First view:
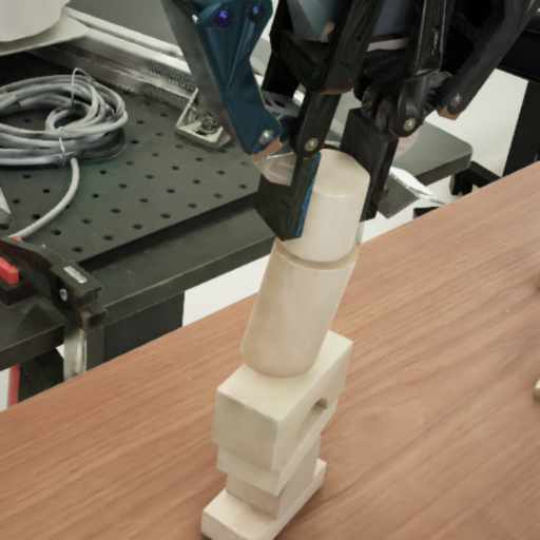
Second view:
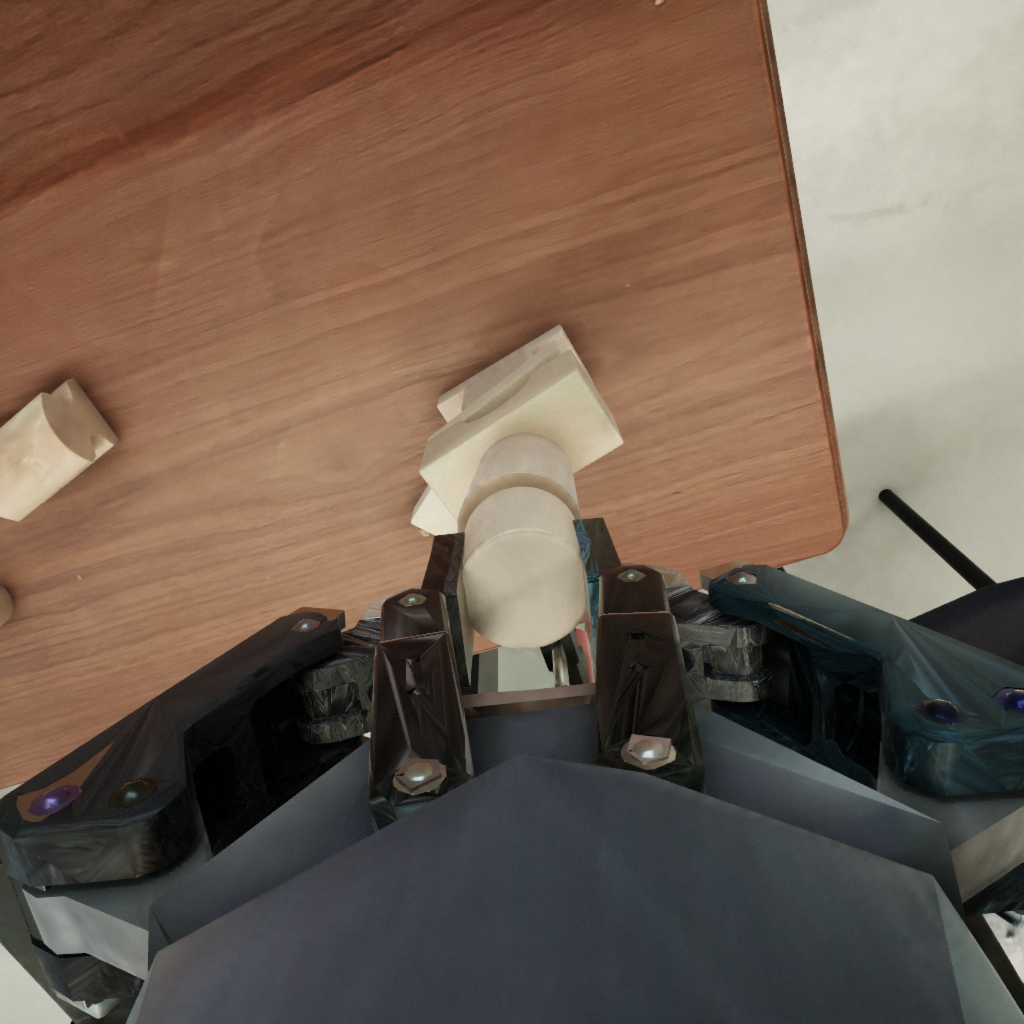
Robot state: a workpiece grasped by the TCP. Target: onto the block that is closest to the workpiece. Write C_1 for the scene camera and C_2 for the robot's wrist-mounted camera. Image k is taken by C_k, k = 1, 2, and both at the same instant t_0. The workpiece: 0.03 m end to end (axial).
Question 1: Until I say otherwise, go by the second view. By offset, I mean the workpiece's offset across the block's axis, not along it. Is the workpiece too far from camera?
Yes

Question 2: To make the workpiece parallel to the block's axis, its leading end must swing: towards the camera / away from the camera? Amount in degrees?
towards, 6 degrees

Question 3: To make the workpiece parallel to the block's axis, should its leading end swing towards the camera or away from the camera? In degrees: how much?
towards, 6 degrees

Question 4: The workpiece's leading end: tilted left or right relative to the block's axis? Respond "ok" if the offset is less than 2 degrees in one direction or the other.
ok
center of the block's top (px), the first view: (316,245)
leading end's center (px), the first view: (314,237)
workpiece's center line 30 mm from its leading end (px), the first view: (330,170)
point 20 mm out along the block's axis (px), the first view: (324,199)
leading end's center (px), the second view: (521,540)
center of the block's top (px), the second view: (519,529)
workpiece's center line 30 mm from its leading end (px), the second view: (525,591)
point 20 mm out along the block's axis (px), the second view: (521,568)
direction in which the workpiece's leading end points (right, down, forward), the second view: [-0.02, -0.33, 0.94]
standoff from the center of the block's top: 2.6 mm
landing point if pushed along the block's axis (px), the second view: (521,535)
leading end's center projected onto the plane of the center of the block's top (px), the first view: (313,243)
